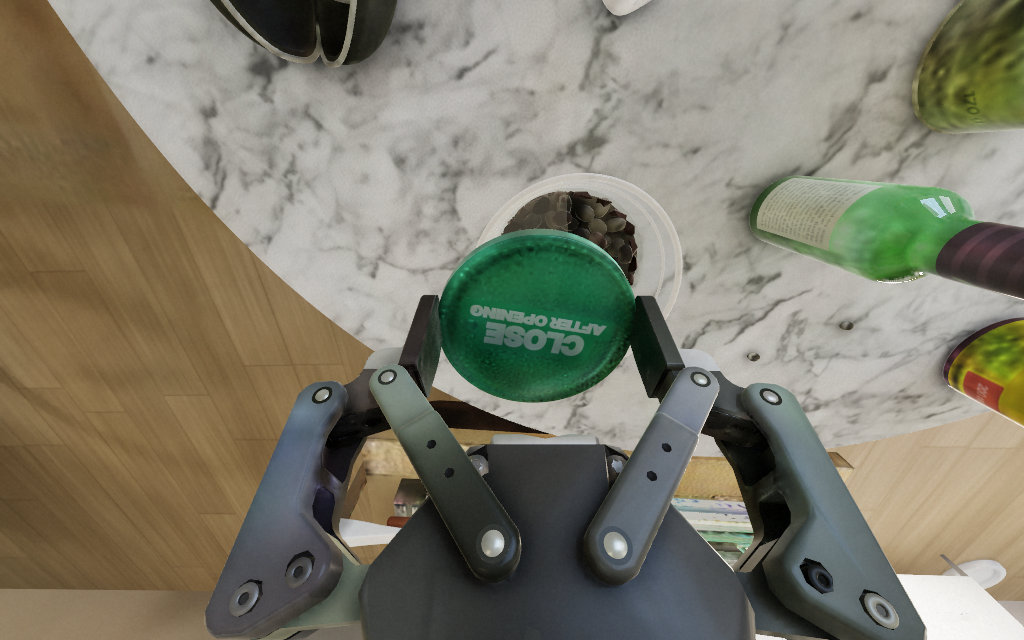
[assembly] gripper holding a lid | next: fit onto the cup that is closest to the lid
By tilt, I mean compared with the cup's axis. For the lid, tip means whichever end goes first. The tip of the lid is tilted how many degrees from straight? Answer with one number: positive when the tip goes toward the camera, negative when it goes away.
+6°

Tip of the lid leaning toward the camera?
Yes

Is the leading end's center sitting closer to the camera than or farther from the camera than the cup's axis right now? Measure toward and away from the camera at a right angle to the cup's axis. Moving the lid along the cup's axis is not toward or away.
Farther

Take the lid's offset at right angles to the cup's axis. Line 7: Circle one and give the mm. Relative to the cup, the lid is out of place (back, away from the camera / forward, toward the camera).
Back, away from the camera, 8 mm

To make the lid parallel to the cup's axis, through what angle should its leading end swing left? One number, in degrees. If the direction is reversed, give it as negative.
1
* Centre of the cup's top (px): [575, 287]
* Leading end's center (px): [535, 323]
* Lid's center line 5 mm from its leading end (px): [535, 329]
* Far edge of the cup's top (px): [591, 371]
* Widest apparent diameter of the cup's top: 216 px
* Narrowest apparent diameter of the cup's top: 195 px
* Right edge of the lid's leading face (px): [633, 302]
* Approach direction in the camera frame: [0.02, -0.45, 0.89]
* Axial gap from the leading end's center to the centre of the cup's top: 11 mm
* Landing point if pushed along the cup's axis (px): [534, 313]
